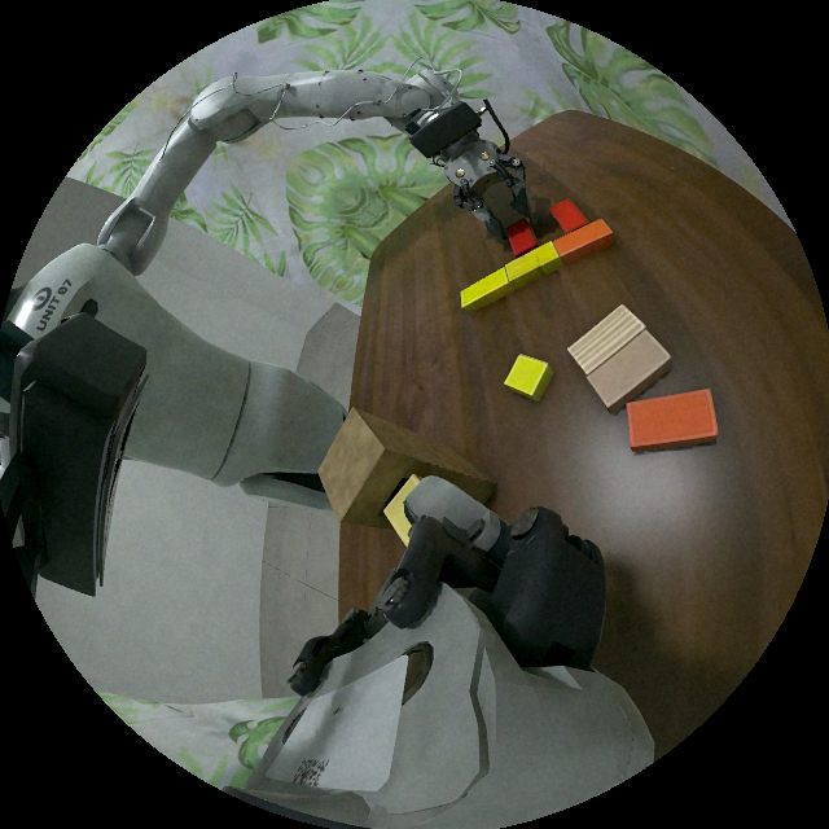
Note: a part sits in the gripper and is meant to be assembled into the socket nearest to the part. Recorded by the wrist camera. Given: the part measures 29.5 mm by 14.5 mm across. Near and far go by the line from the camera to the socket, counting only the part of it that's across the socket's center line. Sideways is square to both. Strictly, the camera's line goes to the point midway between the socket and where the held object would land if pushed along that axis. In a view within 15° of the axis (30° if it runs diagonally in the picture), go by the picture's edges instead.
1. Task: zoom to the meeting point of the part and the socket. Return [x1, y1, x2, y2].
[350, 450, 480, 580]
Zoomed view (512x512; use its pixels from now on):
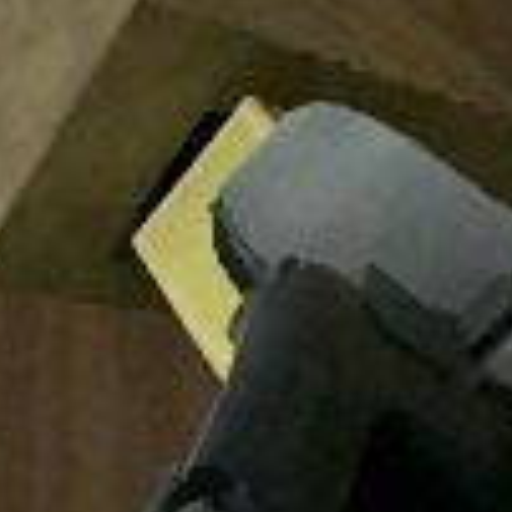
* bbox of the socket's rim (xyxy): [105, 108, 277, 269]
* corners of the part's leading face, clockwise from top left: [247, 91], [307, 121], [192, 261], [127, 240]
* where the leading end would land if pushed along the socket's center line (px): [209, 168]
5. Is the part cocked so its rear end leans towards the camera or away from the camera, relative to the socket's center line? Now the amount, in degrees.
towards, 2°
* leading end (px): [218, 181]
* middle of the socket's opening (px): [191, 194]
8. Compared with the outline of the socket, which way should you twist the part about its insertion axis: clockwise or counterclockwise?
Twist it counterclockwise.
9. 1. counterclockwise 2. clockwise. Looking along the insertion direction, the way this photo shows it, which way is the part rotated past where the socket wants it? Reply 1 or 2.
2
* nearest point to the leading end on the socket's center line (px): [200, 206]
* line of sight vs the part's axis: 49°
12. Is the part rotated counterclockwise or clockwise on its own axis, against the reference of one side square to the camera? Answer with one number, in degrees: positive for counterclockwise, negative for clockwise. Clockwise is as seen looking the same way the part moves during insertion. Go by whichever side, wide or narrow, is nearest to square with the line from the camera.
+21
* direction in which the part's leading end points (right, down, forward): [-0.47, -0.40, 0.78]
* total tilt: 2°
